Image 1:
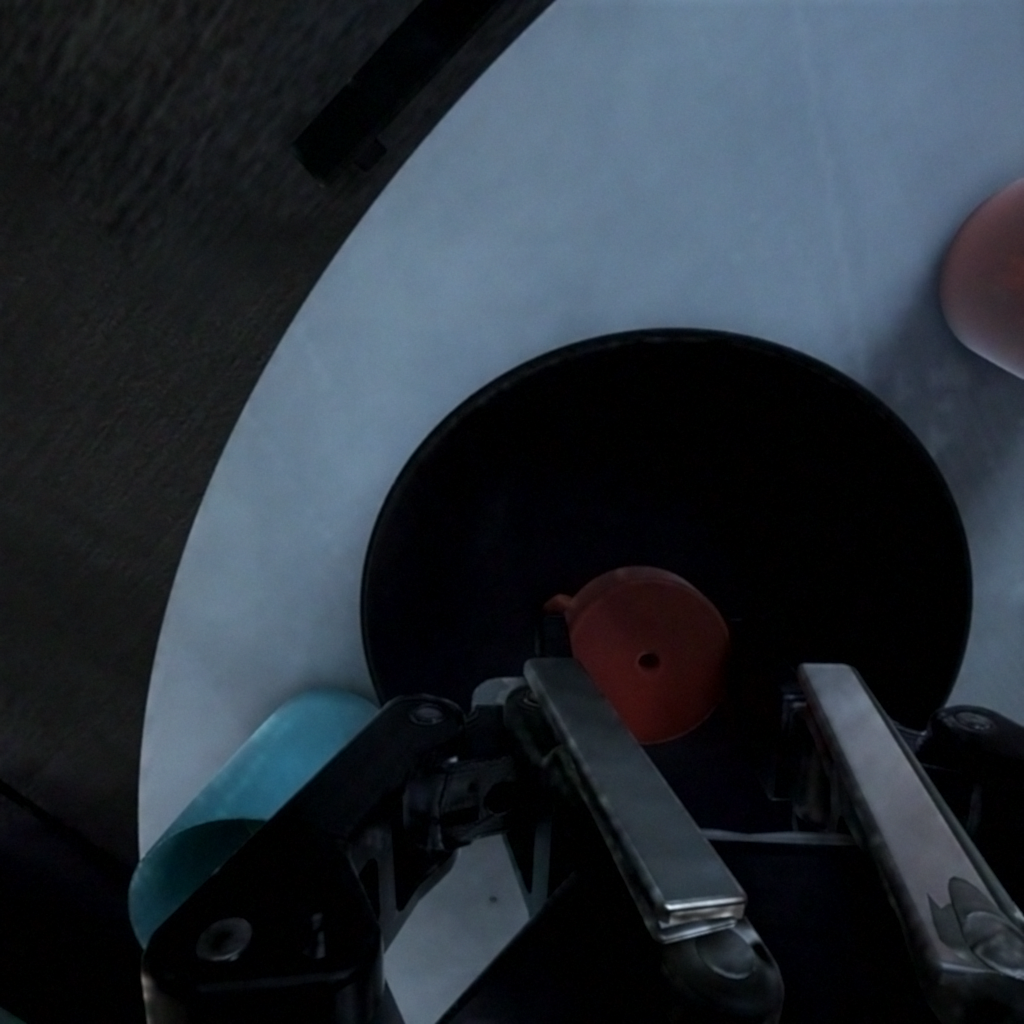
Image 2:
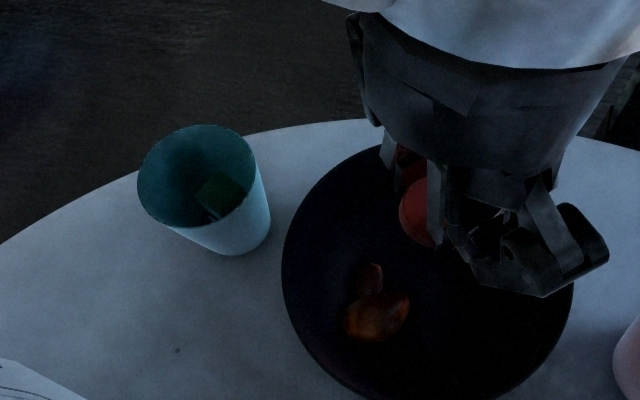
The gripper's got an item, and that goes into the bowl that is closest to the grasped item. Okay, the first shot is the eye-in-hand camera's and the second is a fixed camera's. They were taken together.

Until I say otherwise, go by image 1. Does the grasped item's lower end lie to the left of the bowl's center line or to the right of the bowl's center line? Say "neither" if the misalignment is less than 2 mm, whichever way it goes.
left

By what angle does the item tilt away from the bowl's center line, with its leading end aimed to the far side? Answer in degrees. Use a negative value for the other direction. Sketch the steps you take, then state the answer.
Leading end at [635, 644]
10 mm back along its center line: [644, 658]
If it were straight, that would be at [640, 666]
The difference has a component of 6.4 px to the near side
At about 3.95 px/mm, that's 6.4 / 3.95 = 1.6 mm
Its tail end leans asin(1.6 / 10) = 9° that way, so its leading end points to the far side
So: +9

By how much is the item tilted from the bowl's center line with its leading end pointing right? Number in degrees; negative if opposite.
-8

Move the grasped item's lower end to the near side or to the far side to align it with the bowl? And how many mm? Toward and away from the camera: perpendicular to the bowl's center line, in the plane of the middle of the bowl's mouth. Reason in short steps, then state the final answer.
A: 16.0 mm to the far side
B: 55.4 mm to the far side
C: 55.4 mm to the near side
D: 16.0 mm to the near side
Image 1: leading end at [635, 644], bowl at [653, 635]
Image 2: leading end at [432, 215], bowl at [419, 259]
Let g be the gap along the axis, d the offset away from image 1's camera, and s the offset to the right in image 1
s ≈ -5.0 mm
In image 1 it looks 1.1 mm out along the axis: 0.49 g + 0.87 d + 0.02 s = 1.1
In image 2 it looks 24.3 mm out along the axis: 0.31 g - 0.73 d - 0.61 s = 24.3
Solving: g = 30.9 mm, d = -16.0 mm
So: A
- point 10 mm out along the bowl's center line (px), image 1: [658, 653]
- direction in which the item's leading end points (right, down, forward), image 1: [-0.03, -0.14, 0.99]
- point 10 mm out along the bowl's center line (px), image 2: [419, 254]
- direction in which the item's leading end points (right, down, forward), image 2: [-0.05, 0.44, 0.90]
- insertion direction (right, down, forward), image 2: [0.16, 0.42, 0.89]
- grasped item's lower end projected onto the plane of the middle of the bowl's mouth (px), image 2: [431, 235]
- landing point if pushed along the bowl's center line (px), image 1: [624, 588]

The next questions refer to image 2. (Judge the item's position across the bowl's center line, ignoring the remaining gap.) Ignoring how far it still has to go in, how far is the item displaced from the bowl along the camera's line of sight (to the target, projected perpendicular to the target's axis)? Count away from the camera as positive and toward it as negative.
+15.6 mm
